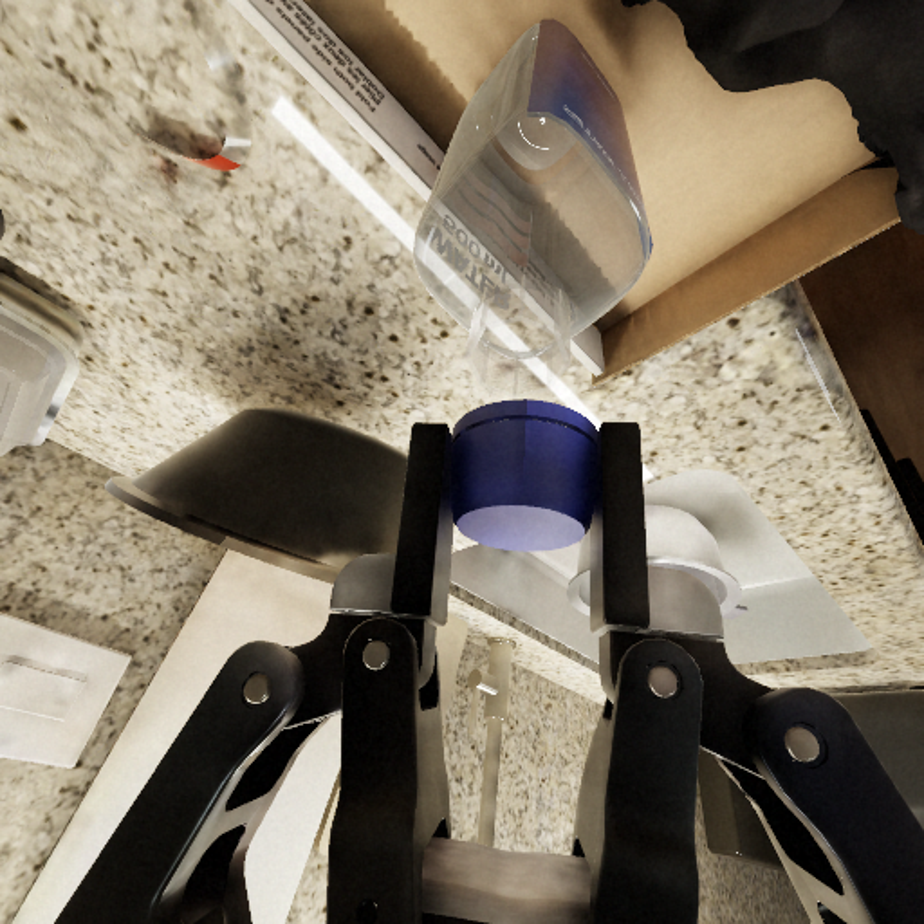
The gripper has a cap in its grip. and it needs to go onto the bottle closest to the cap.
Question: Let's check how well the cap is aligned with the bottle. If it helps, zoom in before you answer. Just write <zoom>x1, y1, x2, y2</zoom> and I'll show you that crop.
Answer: <zoom>360, 280, 690, 610</zoom>
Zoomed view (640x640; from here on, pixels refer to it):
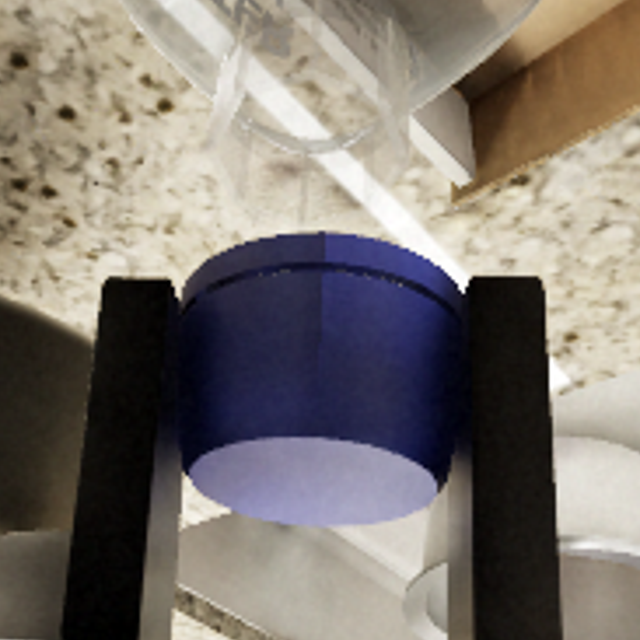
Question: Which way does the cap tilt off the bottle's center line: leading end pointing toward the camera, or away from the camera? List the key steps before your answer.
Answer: Leading end at [319, 306]
20 mm back along its center line: [310, 473]
If it were straight, that would be at [308, 457]
The difference has a component of 17.8 px away from the camera
At about 5.23 px/mm, that's 17.8 / 5.23 = 3.4 mm
Its rear end leans asin(3.4 / 20) = 10° that way, so its leading end points toward the camera
=> toward
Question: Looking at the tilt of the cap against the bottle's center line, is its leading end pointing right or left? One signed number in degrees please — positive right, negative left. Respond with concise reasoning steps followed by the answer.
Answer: Leading end at [319, 306]
20 mm back along its center line: [310, 473]
If it were straight, that would be at [308, 457]
The difference has a component of 4.0 px right
At about 9.95 px/mm, that's 4.0 / 9.95 = 0.4 mm
Its rear end leans asin(0.4 / 20) = 1° that way, so its leading end points left
=> -1
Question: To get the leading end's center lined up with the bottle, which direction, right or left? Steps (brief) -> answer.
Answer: Leading end at [319, 306], bottle at [305, 156]
Gap along the axis ≈ 24.1 mm
Pushed straight on, it lands at [329, 165]
Its miss has a component of 24.7 px right
Scale that way ≈ 7.87 px/mm
Offset = 24.7 / 7.87 = 3.1 mm
=> left
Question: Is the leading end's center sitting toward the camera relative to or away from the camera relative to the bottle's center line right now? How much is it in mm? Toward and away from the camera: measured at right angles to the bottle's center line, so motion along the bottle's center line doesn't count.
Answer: away, 1.2 mm
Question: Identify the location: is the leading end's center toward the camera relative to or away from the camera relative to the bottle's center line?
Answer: away
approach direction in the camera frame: [0.13, -0.78, 0.61]
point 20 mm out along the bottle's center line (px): [294, 271]
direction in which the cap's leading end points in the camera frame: [0.10, -0.88, 0.47]
